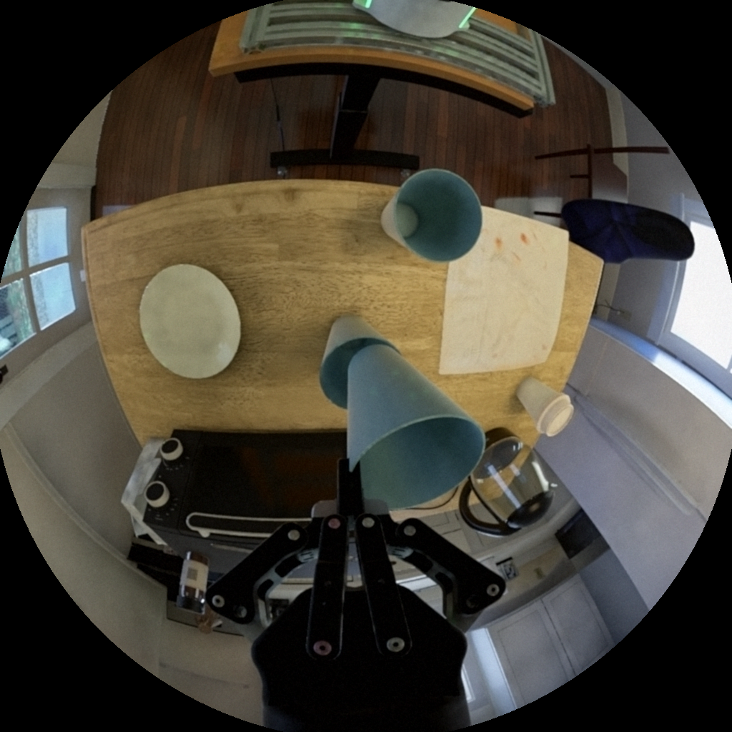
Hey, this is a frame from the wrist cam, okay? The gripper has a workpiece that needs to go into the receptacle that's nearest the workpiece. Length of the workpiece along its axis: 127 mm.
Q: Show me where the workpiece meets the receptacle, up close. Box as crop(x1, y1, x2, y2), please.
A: crop(250, 260, 540, 550)
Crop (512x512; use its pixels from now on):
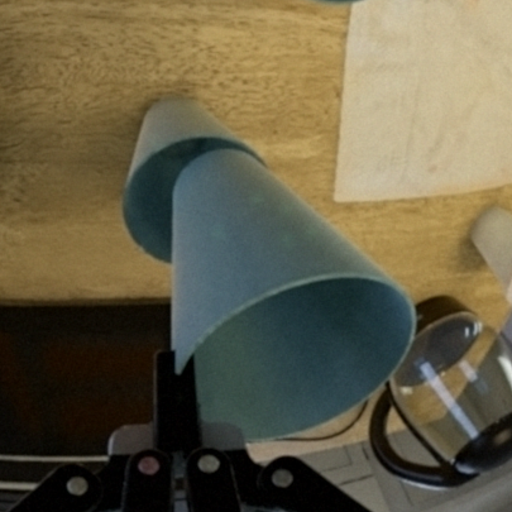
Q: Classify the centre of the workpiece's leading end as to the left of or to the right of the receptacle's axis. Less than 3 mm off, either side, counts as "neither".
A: right
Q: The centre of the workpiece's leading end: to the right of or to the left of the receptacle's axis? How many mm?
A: right, 13.4 mm
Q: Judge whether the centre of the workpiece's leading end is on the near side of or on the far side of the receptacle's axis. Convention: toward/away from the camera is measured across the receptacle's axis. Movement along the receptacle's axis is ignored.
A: near side
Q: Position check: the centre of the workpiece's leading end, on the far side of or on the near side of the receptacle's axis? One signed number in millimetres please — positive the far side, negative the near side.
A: -6.9
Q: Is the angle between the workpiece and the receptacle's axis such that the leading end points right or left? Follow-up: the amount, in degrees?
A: left, 1.3°
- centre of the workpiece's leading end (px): [220, 191]
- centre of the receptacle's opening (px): [200, 206]
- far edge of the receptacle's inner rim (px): [220, 261]
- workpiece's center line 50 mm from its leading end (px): [244, 244]
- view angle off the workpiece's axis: 32.1°
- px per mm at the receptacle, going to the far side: 1.5
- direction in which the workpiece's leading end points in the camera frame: [-0.19, -0.48, 0.86]
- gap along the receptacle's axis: 3.1 mm
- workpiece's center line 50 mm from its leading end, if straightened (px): [241, 244]
